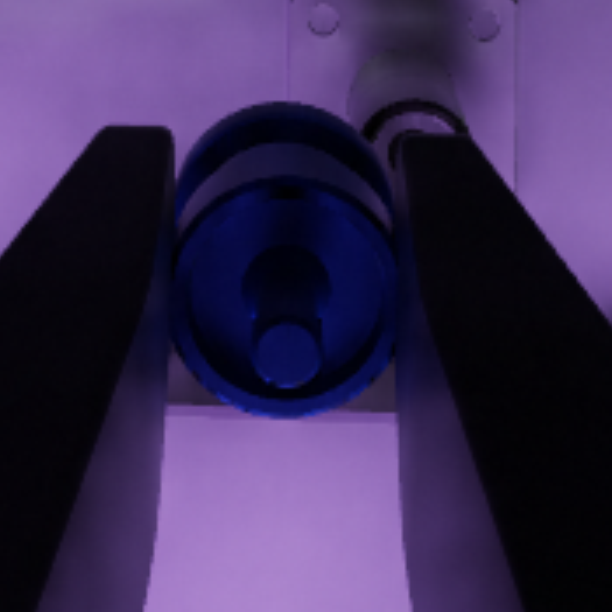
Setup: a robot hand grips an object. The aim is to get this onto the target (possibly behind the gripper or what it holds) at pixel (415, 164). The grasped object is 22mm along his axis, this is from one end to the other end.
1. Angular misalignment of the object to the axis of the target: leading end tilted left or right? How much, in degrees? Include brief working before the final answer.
Leading end at [282, 209]
20 mm back along its center line: [287, 336]
If it were straight, that would be at [275, 338]
The difference has a component of 12.2 px right
At about 18.98 px/mm, that's 12.2 / 18.98 = 0.6 mm
Its back end leans asin(0.6 / 20) = 2° that way, so its leading end points left
Answer: 2° left

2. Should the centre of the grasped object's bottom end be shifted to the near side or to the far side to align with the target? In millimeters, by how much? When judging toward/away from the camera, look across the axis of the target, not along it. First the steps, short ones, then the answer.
Leading end at [282, 209], target at [415, 164]
Gap along the axis ≈ 2.8 mm
Pushed straight on, it lands at [283, 195]
Its miss has a component of 22.2 px to the far side
Scale that way ≈ 15.02 px/mm
Offset = 22.2 / 15.02 = 1.5 mm
Answer: 1.5 mm to the near side
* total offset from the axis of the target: 9.1 mm
